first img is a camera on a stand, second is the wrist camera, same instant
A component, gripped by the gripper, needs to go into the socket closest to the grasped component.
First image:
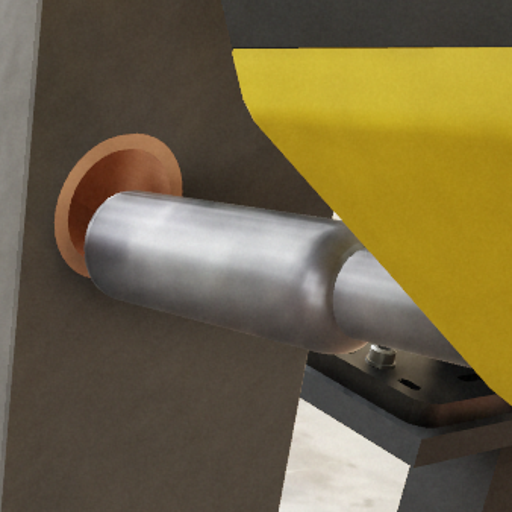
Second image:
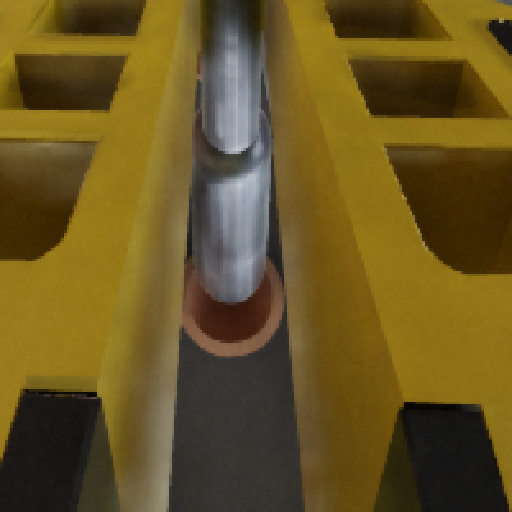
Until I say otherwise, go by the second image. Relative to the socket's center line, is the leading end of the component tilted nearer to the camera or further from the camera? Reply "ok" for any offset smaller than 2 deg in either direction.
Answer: further

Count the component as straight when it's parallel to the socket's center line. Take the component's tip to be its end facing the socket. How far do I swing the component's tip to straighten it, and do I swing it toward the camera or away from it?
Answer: 13°, toward the camera

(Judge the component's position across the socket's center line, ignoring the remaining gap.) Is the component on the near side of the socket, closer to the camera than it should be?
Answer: No

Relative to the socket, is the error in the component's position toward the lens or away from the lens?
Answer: Away from the lens
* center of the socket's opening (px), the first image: (120, 207)
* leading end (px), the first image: (124, 244)
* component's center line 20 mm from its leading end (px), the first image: (234, 266)
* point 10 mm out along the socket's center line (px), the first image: (169, 234)
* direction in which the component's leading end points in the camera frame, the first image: [-0.61, -0.17, 0.77]
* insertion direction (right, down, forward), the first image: [-0.58, -0.38, 0.73]
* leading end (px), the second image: (229, 259)
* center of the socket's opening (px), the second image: (229, 292)
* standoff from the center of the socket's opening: 2.2 mm
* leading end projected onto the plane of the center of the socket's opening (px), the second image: (229, 268)
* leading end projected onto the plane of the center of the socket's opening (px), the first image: (114, 238)
